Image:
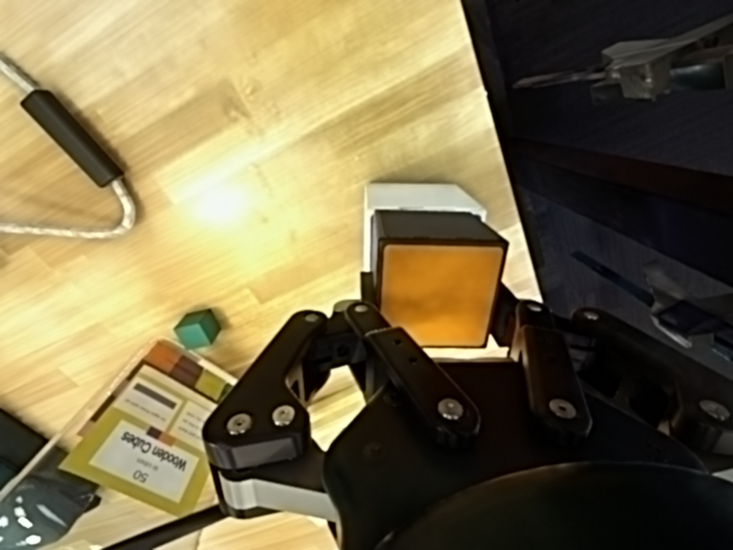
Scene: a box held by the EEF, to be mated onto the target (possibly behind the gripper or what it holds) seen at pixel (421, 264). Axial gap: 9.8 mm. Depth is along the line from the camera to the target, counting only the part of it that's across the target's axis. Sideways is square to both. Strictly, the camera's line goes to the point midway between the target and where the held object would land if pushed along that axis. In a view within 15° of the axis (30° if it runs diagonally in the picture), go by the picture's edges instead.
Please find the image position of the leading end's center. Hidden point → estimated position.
(417, 255)
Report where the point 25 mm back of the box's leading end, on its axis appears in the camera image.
(425, 272)
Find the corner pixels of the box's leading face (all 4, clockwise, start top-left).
(373, 208), (470, 210), (457, 296), (370, 295)
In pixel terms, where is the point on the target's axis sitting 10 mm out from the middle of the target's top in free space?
(424, 271)
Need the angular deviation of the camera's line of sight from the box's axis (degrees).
23
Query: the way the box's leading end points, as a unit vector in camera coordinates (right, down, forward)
[-0.01, -0.41, 0.91]
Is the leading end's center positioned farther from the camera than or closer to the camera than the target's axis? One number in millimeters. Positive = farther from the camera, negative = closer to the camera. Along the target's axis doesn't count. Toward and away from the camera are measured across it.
-11.7
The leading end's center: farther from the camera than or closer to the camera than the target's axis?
Closer
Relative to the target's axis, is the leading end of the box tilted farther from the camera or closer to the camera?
Farther
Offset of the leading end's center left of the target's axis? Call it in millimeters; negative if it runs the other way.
0.1
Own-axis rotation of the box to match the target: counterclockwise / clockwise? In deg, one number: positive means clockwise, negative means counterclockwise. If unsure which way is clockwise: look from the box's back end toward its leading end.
-1
